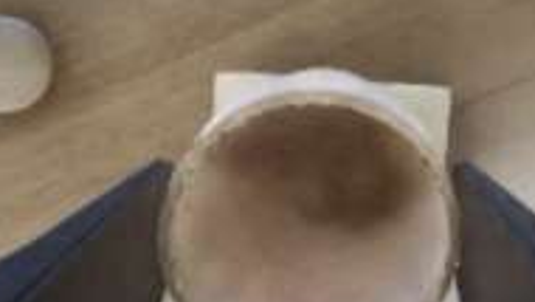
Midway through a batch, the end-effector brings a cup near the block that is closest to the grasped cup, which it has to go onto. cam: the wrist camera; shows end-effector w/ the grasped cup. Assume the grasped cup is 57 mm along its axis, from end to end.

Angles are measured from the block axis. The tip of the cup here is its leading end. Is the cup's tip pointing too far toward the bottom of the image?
No
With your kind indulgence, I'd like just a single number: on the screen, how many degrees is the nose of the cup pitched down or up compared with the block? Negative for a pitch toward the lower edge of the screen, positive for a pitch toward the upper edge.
+6°
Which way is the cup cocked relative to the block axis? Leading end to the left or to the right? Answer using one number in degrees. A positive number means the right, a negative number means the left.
-10
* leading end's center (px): [321, 154]
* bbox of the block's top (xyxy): [207, 71, 451, 206]
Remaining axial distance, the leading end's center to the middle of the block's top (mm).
Can't tell exactly from nearly end-on: roughly 0 to 15 mm. A look from the side would help.
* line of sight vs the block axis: 12 deg
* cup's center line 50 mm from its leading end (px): [313, 225]
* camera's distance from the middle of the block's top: 16.9 cm
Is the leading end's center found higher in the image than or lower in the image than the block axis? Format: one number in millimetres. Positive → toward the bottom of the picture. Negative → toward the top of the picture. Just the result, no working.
3
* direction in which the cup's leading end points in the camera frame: [-0.05, -0.12, 0.99]
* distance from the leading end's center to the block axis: 3 mm
